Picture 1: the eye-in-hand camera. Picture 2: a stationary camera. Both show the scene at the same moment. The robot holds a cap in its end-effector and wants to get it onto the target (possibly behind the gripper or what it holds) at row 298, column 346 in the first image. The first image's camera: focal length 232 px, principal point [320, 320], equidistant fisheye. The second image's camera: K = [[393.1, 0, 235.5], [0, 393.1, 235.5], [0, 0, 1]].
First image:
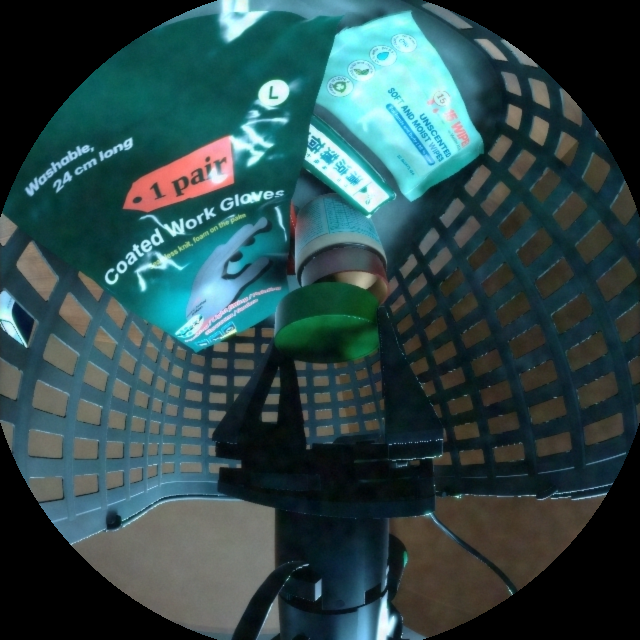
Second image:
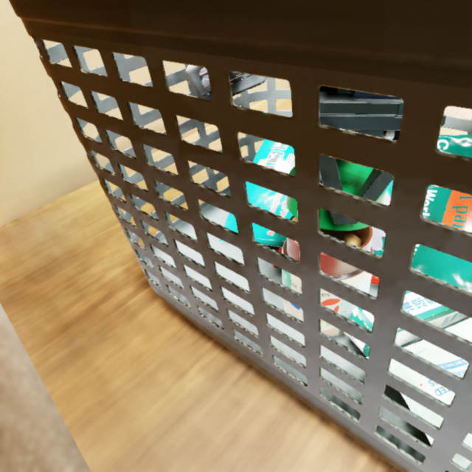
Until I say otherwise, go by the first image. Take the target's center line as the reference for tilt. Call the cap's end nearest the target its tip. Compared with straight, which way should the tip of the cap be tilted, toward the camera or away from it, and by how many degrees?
Toward the camera, 4°
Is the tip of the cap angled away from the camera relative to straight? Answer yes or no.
yes
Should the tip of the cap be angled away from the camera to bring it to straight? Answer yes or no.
no
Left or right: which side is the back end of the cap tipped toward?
Left
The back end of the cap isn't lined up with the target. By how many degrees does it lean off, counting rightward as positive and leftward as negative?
-3°
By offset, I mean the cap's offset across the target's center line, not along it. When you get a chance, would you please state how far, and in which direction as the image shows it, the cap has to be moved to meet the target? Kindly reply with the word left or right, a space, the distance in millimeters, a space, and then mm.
right 13.9 mm
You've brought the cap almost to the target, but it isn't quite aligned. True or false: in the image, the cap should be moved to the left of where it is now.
False
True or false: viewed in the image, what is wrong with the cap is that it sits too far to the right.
False
